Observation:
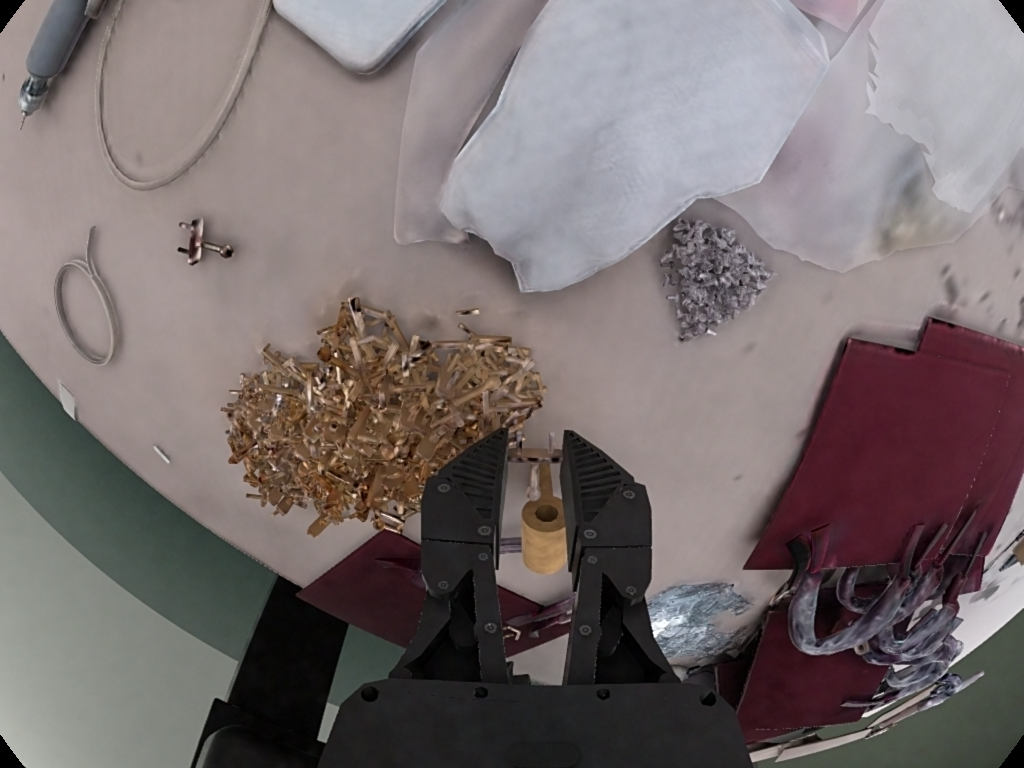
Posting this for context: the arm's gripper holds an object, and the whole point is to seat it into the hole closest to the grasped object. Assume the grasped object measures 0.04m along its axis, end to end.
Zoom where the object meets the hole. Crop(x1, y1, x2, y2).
crop(470, 440, 570, 540)
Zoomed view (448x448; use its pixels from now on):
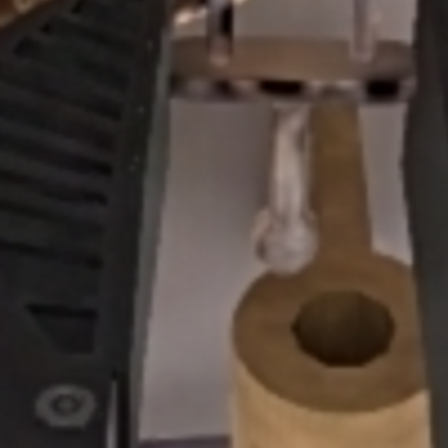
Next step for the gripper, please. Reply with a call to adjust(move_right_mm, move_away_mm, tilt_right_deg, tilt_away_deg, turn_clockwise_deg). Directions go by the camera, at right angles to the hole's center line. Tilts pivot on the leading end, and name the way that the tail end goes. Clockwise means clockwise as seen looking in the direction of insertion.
adjust(6.9, -7.6, -1, -6, 0)
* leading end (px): (284, 263)
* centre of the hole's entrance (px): (344, 328)
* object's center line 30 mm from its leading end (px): (292, 47)
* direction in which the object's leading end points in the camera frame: [0.00, 0.90, 0.43]
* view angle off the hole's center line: 41 degrees
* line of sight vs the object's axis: 49 degrees
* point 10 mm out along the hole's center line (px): (346, 267)
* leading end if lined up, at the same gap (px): (344, 315)
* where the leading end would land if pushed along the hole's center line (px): (284, 276)
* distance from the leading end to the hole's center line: 10.3 mm
